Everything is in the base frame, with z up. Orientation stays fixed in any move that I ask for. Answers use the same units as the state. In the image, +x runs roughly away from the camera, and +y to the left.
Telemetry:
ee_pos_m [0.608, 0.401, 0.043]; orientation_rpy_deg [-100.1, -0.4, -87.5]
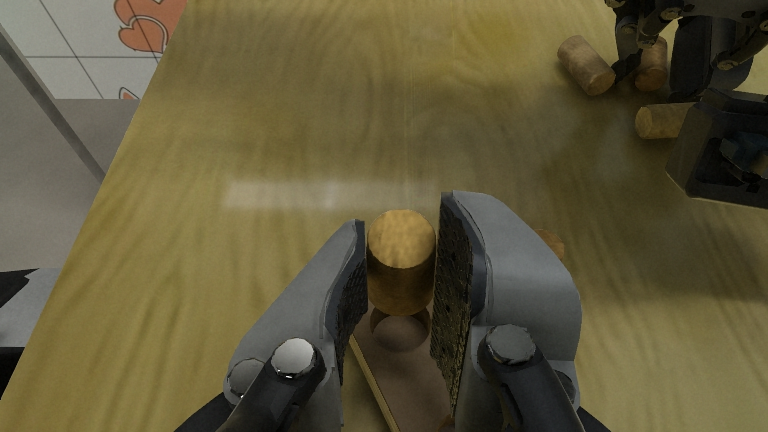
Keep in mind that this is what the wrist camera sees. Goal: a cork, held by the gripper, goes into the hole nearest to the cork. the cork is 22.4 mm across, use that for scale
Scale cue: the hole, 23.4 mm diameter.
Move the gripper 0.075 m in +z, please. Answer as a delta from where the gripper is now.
[0.000, 0.000, 0.075]
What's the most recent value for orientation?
[-100.1, -0.4, -87.5]
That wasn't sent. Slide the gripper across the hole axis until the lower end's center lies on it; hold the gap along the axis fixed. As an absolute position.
[0.612, 0.401, 0.043]
